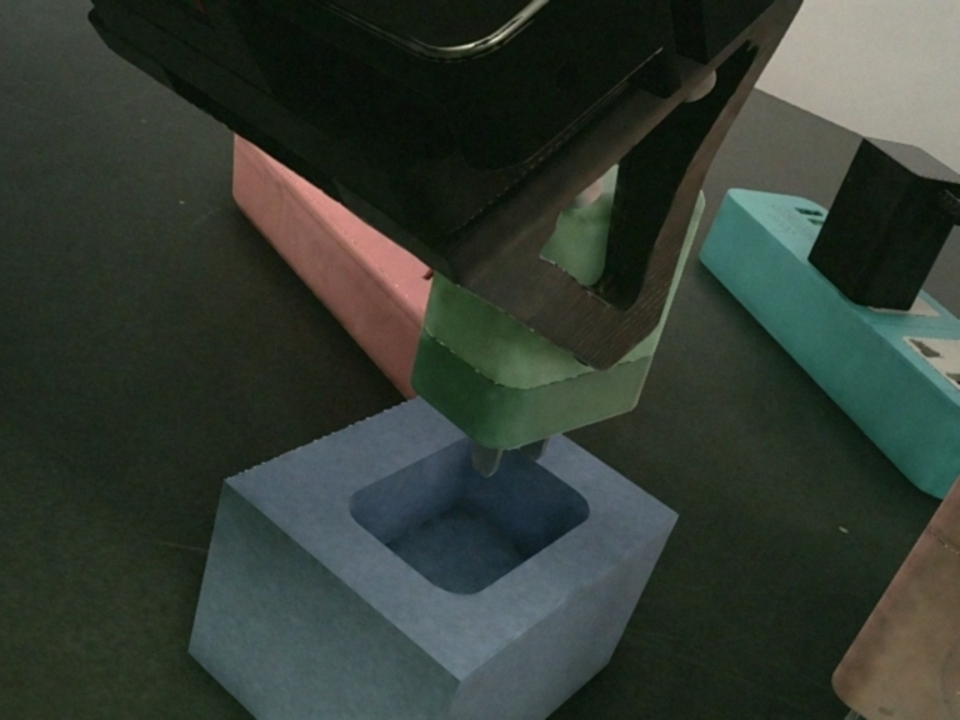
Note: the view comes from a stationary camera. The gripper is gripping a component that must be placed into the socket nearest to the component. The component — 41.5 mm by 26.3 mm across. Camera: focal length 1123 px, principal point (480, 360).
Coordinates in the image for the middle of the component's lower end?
(505, 464)
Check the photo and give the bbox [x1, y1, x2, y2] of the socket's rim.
[332, 426, 602, 606]
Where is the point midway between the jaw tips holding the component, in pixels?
(550, 299)
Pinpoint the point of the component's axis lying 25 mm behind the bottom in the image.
(537, 352)
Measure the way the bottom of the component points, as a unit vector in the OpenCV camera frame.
[-0.22, 0.85, 0.47]
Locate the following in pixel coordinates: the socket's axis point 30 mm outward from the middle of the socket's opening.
(520, 376)
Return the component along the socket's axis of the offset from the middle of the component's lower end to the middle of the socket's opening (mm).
6
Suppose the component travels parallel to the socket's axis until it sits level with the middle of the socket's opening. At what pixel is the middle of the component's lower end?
(496, 488)
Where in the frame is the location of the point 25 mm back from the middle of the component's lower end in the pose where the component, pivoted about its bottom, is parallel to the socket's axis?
(544, 356)
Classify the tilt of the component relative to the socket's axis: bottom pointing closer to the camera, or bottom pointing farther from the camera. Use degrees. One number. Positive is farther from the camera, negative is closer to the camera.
-1
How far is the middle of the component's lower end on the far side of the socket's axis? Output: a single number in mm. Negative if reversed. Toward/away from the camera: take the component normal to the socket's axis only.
8
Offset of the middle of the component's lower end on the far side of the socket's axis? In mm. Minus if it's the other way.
8
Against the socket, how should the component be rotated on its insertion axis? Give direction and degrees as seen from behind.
Anticlockwise 10°
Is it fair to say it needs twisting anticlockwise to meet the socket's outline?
Yes
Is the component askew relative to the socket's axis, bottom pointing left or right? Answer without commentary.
right
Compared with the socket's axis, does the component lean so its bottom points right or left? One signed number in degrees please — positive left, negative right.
-3
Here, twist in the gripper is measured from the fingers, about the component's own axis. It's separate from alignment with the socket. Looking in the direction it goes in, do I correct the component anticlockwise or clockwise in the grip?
anticlockwise
